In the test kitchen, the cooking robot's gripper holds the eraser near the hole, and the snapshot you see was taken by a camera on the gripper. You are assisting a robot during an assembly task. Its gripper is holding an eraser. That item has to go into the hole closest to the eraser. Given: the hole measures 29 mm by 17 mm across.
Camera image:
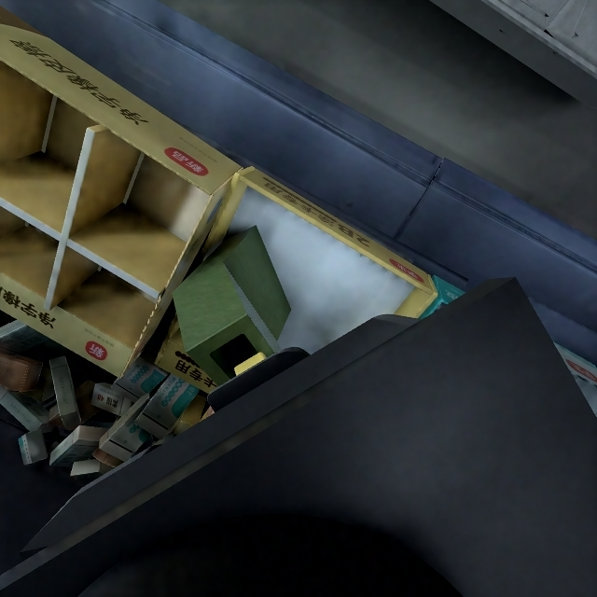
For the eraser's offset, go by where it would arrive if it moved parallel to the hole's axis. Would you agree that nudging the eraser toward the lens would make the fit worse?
No
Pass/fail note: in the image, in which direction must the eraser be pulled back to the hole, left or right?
Left
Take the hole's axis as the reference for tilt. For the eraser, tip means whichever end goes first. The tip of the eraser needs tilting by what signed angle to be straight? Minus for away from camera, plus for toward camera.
-4.5°
